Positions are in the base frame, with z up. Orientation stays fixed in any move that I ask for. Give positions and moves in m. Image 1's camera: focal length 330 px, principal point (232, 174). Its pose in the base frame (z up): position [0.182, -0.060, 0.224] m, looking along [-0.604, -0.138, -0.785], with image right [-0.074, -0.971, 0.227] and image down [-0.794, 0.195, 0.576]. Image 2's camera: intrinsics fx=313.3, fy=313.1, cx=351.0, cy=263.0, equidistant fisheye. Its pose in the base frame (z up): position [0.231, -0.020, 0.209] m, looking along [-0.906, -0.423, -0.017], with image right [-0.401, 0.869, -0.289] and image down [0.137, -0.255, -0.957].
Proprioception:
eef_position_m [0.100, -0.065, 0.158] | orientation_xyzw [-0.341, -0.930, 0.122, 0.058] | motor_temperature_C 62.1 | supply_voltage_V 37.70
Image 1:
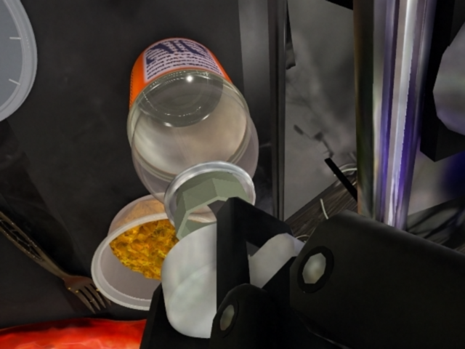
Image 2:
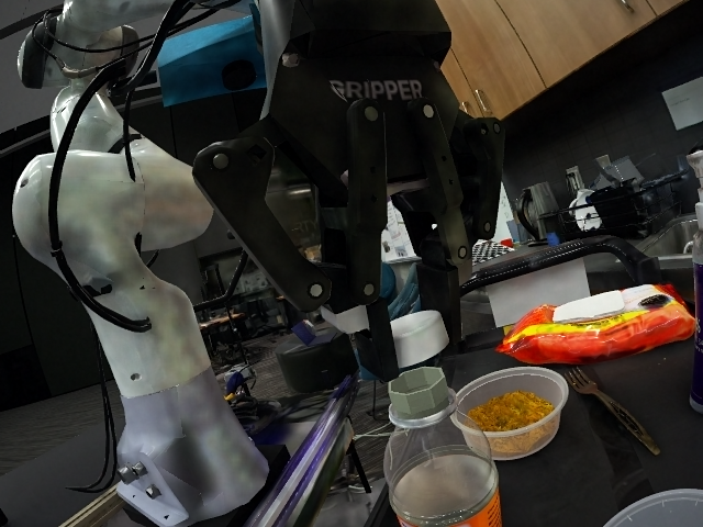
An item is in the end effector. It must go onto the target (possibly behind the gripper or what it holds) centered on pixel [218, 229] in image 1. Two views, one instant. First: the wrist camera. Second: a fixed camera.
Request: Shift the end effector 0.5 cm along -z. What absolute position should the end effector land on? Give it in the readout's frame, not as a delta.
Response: [0.100, -0.065, 0.153]
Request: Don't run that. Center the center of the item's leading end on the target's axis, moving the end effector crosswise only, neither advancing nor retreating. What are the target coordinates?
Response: [0.098, -0.068, 0.158]
